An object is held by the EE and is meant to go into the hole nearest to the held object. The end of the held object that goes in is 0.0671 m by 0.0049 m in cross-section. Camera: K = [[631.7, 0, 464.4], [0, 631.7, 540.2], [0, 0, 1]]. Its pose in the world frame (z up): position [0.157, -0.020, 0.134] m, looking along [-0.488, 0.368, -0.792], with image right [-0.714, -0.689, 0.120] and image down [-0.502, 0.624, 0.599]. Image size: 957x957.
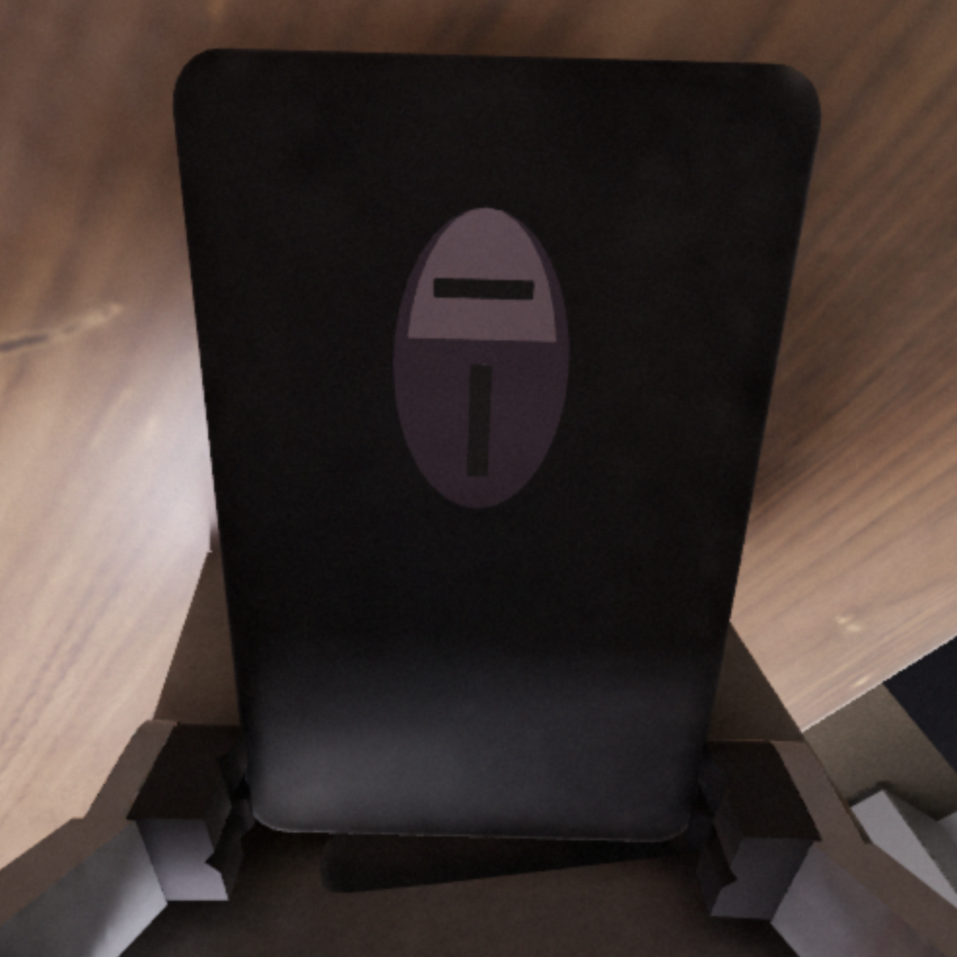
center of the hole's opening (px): [546, 838]
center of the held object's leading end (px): [470, 831]
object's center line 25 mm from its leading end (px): [475, 691]
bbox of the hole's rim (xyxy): [319, 790, 758, 892]
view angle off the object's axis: 46°
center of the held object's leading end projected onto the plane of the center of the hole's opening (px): [470, 850]
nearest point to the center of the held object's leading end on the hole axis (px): [550, 819]

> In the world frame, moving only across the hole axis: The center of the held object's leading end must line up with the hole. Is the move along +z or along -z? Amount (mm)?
0.4 mm -z

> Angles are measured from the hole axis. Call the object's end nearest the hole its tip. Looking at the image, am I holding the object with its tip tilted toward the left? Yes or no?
No

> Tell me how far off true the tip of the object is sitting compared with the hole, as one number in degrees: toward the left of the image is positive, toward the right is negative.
-2°

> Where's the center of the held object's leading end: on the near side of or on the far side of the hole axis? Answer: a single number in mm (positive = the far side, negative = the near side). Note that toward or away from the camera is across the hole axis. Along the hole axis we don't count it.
-3.9

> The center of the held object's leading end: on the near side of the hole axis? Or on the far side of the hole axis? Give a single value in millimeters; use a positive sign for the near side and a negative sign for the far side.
3.9

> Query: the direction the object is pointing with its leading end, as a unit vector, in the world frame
[-0.62, 0.73, 0.29]

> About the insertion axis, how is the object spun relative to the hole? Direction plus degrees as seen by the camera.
CW 8°

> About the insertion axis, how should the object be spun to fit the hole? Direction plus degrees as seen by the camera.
CCW 8°

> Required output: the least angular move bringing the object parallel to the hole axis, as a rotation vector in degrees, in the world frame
[-12, -12, 3]

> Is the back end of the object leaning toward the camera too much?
No

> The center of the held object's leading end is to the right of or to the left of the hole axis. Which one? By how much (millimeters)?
12.0 mm left

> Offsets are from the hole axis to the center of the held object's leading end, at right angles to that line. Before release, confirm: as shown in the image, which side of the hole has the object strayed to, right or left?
Left
